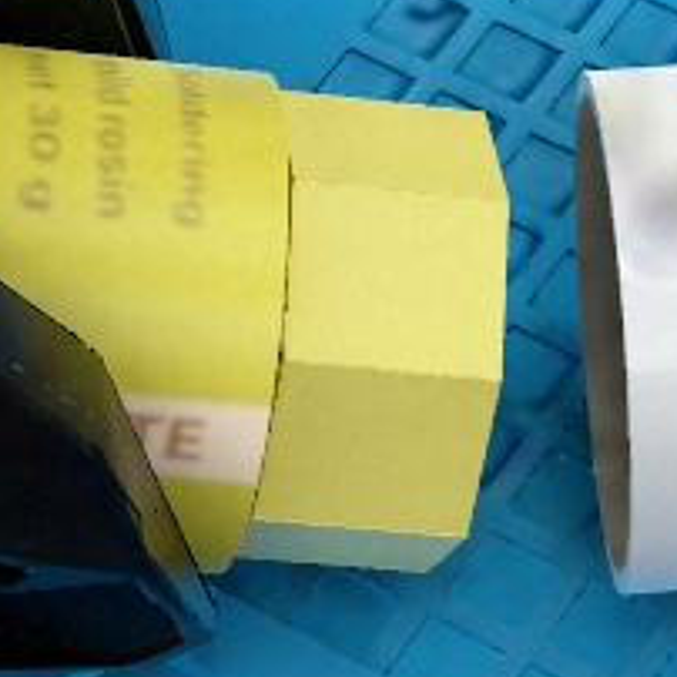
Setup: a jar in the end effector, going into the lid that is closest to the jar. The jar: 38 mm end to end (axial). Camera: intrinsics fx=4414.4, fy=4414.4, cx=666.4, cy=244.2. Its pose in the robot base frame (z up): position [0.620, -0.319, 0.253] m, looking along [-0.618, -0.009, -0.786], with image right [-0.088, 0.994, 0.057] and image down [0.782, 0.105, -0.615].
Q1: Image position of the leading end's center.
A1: (456, 343)

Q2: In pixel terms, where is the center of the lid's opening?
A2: (601, 333)

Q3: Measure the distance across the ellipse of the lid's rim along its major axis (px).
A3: 482

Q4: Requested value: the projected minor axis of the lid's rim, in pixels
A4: 41

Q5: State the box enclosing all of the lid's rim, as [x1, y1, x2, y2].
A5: [576, 90, 629, 572]

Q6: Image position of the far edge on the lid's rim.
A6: (582, 334)

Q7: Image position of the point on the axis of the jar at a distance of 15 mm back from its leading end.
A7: (230, 321)

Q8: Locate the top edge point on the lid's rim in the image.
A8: (584, 90)

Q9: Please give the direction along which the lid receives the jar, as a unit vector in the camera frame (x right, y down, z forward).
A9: [0.99, -0.07, 0.10]

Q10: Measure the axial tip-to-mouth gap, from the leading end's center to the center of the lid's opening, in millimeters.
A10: 9.6

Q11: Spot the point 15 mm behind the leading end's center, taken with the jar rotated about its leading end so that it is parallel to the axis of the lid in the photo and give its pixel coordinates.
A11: (227, 360)

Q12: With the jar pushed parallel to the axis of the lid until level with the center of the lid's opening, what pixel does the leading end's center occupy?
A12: (601, 332)

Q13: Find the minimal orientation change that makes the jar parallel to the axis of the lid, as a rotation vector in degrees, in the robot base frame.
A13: [12, 3, 2]

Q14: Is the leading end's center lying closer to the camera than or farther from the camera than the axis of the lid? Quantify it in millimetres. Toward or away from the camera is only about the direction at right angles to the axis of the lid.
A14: Hard to tell from this view: probably between 8.0 mm closer and 4.0 mm farther. A closer look or another angle would help.

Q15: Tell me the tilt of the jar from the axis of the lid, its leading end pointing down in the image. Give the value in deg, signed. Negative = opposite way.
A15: 9

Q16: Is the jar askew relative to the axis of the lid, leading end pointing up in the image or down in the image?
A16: Down

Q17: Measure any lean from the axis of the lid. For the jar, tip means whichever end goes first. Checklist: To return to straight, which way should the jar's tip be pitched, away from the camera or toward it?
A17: The tip should be pitched 9° toward the camera.

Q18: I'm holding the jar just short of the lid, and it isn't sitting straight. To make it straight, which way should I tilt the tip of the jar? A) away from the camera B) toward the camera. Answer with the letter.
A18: B

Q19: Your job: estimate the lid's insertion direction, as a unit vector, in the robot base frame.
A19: [-0.20, 0.98, 0.02]

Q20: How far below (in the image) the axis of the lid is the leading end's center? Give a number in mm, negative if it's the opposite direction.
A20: 0.0

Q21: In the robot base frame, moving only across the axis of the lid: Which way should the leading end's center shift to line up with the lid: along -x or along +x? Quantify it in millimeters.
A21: 0.1 mm +x

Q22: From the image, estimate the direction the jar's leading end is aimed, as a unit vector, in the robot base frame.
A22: [-0.16, 0.97, -0.20]
